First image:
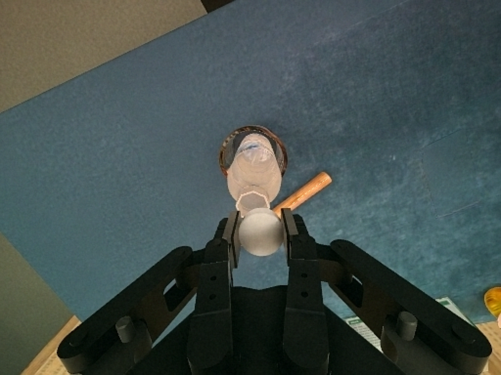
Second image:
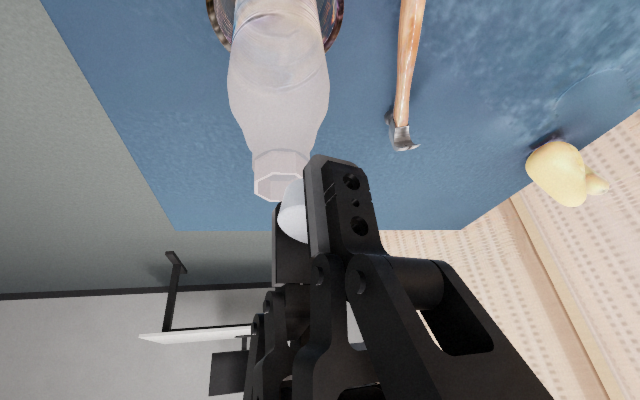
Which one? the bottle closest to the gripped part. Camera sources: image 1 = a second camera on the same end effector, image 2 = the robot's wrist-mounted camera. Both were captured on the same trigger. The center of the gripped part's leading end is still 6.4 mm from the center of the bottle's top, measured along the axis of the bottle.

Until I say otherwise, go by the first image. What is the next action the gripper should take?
Tilt the gripped part's rear end 14.8° away from the camera, pivoting on its leading end. Shift the gripped part 6.5 mm left and 14.2 mm towards the camera. Then slide it straight on.
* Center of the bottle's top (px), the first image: (252,206)
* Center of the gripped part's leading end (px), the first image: (261,228)
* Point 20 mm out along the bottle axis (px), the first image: (251,220)
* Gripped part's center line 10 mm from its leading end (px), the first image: (261,232)
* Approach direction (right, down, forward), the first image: [0.03, -0.36, 0.93]
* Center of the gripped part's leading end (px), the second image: (319,200)
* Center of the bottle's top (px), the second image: (282,188)
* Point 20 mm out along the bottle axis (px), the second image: (283,231)
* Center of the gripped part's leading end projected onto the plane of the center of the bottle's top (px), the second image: (318,187)
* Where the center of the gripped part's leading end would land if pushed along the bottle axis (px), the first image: (261,223)
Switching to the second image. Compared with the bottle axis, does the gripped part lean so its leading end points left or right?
Right
